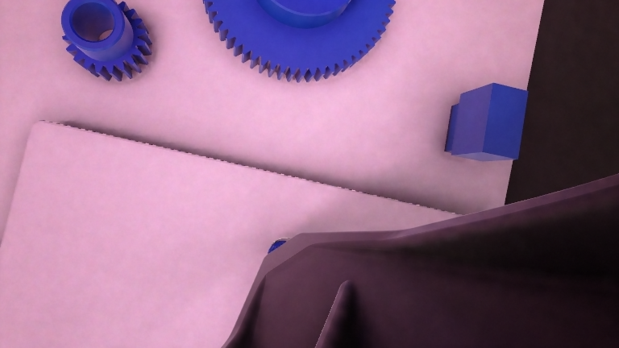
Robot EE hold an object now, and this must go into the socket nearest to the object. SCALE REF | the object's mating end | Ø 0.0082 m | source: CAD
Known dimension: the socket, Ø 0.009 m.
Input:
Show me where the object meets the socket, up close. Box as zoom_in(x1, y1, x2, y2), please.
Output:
zoom_in(240, 210, 340, 310)
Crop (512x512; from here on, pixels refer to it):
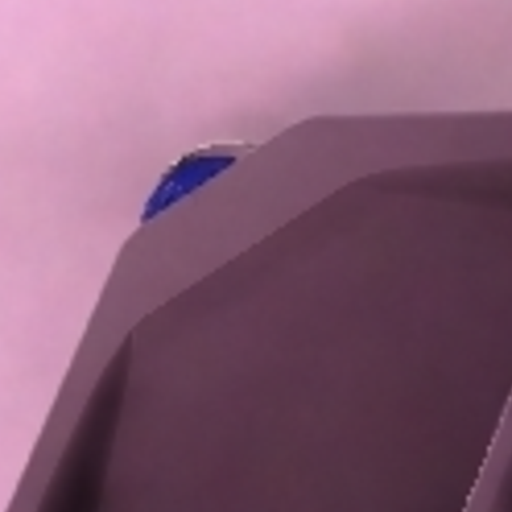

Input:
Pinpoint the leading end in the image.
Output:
[212, 225]

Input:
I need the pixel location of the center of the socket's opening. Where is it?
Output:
[227, 222]

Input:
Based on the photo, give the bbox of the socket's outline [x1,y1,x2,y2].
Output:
[148, 144, 304, 300]

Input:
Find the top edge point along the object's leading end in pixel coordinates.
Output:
[214, 151]

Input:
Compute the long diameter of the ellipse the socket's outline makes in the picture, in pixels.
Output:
159 px

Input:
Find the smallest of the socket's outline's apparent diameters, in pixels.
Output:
152 px

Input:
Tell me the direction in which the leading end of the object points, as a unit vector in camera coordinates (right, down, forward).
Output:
[-0.24, -0.14, 0.96]

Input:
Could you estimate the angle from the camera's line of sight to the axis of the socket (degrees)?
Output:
12.7°

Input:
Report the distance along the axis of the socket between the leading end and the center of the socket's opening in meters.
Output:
Hard to tell from nearly end-on: roughly 0.0000 to 0.0120 m. A side view would settle it.

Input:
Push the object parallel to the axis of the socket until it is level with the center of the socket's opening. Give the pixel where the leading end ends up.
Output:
[197, 202]

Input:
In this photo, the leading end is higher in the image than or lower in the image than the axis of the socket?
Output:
Higher

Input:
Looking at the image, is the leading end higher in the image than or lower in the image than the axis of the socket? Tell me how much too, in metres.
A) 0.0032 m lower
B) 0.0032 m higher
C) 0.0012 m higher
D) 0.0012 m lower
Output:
C

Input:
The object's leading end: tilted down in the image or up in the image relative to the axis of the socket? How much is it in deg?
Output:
Can't tell exactly from this view: probably between 17.0° up and 14.0° down. A closer look or another angle would help.

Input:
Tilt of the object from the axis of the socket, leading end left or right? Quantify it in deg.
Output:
Can't tell exactly from this view: probably between 12.0° left and 19.0° right. A closer look or another angle would help.
